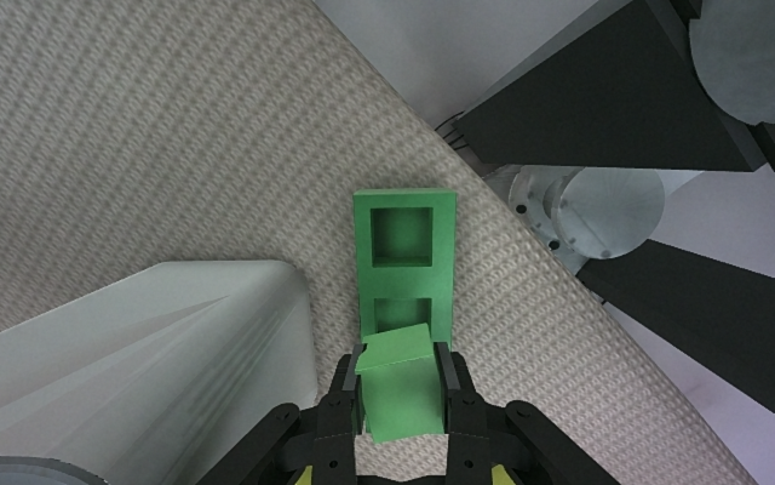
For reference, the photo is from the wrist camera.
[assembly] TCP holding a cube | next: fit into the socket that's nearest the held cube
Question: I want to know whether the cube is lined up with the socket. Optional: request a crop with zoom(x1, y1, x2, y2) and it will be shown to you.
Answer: zoom(340, 280, 520, 460)
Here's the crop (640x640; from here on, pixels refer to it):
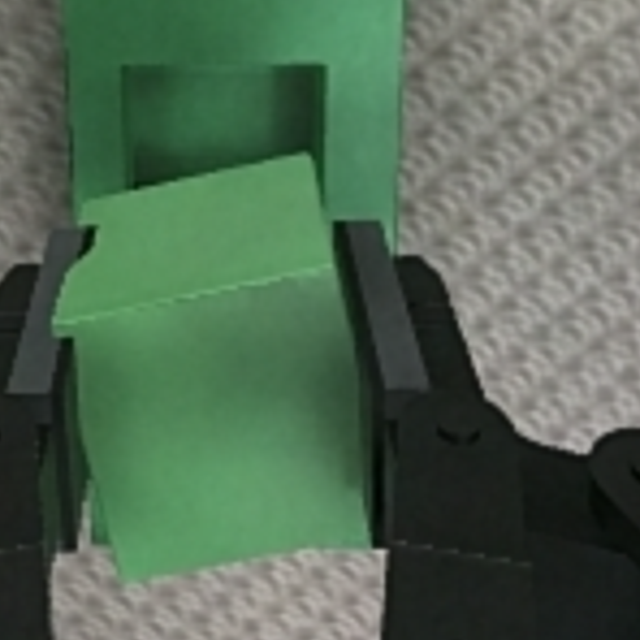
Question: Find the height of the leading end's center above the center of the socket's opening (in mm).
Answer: 34 mm
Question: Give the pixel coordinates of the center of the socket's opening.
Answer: [223, 156]
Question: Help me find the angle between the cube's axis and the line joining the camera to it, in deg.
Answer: 28°
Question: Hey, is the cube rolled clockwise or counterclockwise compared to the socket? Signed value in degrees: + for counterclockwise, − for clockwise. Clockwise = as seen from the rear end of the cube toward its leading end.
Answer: 13
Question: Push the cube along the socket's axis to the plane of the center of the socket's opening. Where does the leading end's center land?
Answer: [219, 166]
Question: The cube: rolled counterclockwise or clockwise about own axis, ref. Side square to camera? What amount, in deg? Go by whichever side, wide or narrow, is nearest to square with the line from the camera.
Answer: counterclockwise, 12°
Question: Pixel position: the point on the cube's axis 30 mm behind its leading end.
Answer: [225, 400]
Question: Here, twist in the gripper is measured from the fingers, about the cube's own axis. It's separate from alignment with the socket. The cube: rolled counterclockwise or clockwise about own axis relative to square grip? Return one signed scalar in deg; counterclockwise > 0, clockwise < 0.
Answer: 11
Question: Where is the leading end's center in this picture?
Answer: [222, 282]
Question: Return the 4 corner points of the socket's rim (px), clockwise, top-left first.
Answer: [119, 64], [326, 62], [324, 244], [126, 245]
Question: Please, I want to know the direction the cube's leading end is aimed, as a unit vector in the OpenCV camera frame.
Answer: [0.04, -0.12, 0.99]
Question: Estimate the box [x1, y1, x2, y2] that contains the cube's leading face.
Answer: [83, 149, 361, 409]
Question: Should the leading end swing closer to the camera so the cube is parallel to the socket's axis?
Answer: yes
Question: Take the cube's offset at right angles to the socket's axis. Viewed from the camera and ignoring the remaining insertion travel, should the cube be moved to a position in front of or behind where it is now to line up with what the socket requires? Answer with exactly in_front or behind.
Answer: in_front
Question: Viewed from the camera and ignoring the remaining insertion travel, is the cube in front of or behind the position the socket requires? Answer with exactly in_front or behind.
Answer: behind
